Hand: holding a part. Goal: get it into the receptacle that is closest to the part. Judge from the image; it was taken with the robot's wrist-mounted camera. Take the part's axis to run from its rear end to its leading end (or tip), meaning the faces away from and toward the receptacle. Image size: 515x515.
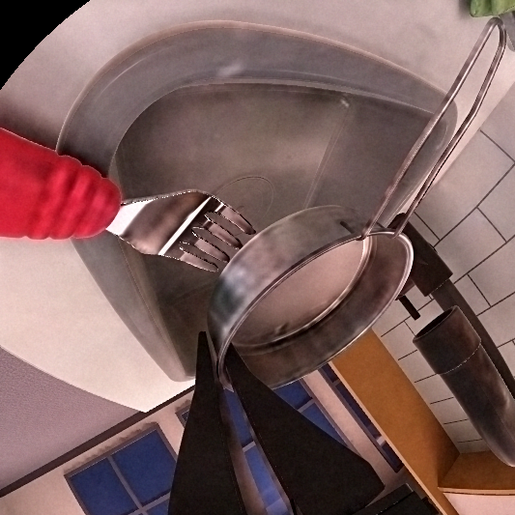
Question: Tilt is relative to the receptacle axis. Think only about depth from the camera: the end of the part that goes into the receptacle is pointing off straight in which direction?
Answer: Away from the camera

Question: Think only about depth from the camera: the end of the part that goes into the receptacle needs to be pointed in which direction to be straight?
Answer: Toward the camera

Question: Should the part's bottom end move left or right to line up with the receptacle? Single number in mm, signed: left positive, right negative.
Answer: -1

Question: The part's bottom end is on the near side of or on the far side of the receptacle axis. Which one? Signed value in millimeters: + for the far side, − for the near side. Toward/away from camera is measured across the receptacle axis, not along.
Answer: -28

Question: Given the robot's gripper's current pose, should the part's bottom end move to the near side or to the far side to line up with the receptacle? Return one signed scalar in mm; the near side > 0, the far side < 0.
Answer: -28

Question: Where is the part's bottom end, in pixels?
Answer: [296, 287]

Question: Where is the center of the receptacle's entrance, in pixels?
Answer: [290, 277]

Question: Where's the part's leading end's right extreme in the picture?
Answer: [369, 233]

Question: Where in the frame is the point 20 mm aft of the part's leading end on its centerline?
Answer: [320, 318]

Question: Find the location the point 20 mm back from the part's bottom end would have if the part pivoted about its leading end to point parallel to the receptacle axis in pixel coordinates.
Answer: [321, 321]

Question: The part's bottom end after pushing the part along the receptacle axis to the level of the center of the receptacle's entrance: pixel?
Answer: [278, 263]
